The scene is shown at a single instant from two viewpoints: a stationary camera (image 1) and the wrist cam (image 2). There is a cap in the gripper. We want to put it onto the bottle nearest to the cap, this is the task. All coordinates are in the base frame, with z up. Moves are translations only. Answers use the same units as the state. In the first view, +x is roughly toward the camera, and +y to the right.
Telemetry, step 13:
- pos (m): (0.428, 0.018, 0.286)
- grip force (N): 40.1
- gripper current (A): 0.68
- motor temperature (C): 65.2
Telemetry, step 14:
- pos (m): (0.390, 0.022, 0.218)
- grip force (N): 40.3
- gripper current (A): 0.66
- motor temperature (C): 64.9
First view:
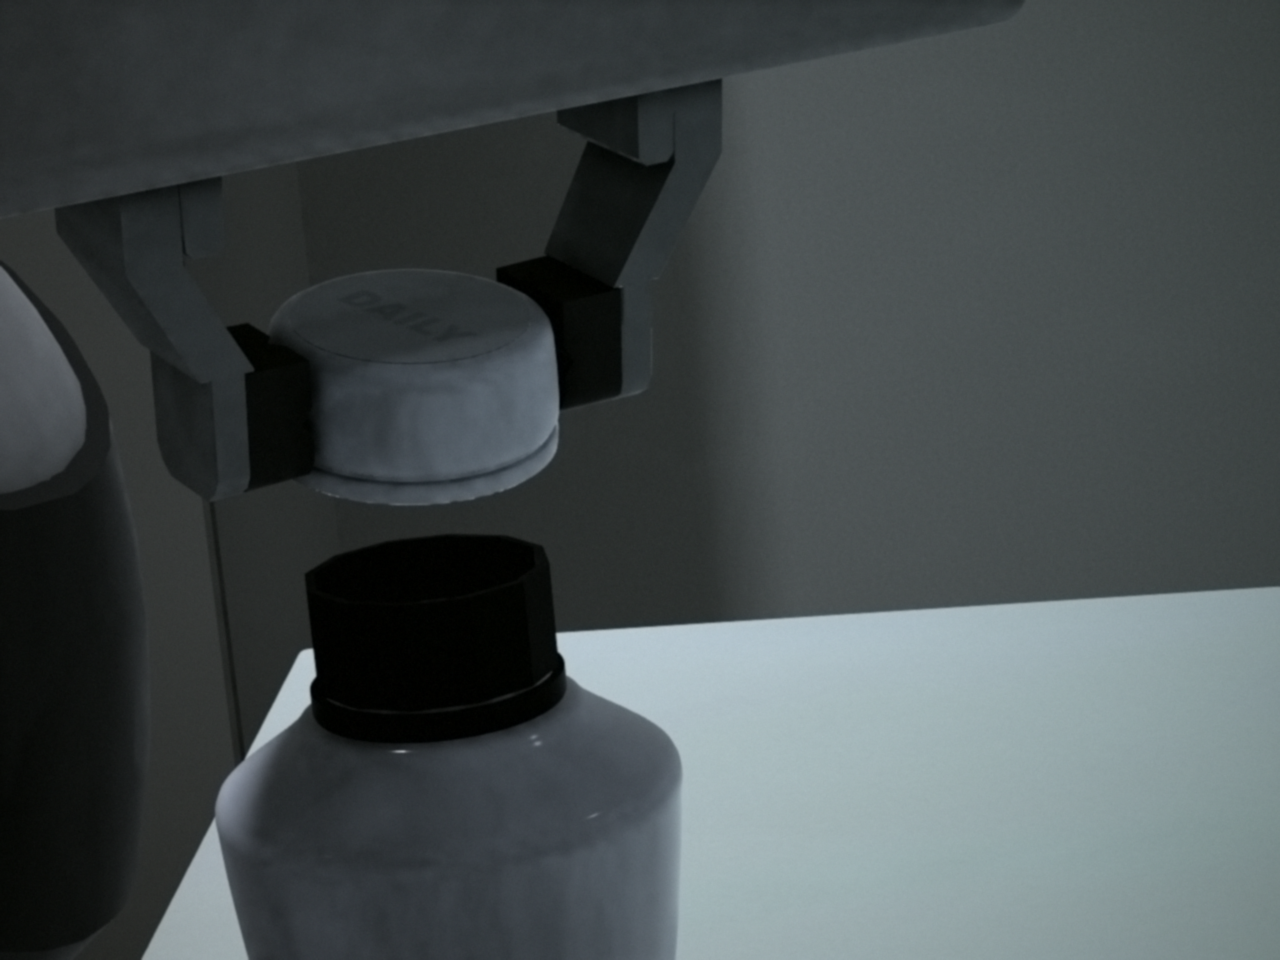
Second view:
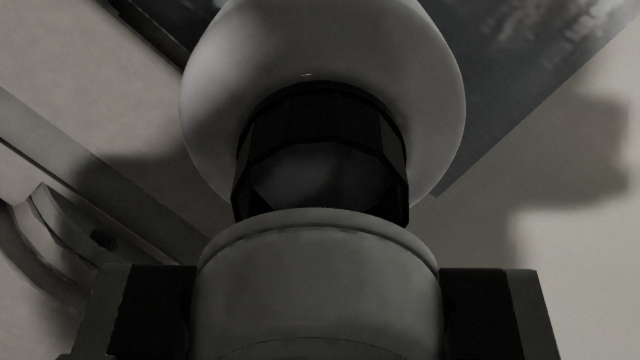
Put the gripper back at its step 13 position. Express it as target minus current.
(0.038, -0.004, 0.068)

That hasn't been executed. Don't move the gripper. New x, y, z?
(0.390, 0.022, 0.218)

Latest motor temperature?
64.9 C
